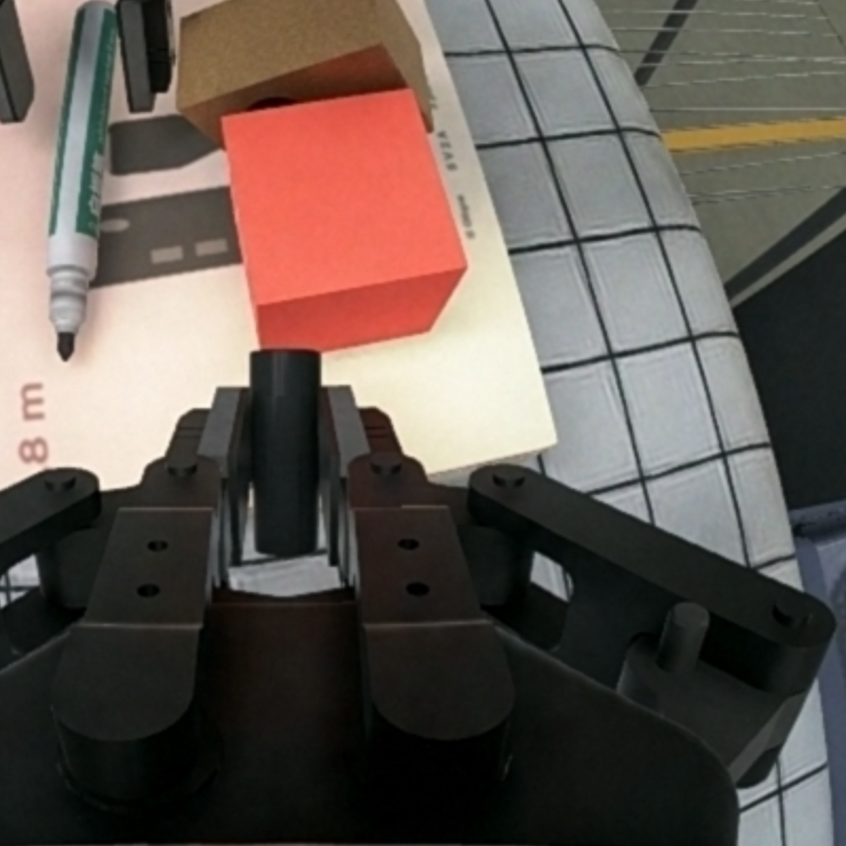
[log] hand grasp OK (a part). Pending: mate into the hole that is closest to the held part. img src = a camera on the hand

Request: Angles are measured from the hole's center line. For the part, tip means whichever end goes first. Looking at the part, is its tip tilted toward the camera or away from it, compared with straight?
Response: toward

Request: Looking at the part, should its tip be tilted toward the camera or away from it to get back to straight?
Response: away

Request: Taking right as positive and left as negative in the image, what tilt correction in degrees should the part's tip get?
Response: -2°

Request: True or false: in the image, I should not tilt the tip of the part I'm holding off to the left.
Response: False

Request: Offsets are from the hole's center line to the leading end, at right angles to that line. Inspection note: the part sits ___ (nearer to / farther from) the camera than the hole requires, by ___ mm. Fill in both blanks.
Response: Nearer to, 9.7 mm

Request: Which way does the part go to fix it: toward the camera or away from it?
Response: Away from the camera, 9.7 mm.

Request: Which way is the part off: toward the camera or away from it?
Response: Toward the camera, 9.7 mm.
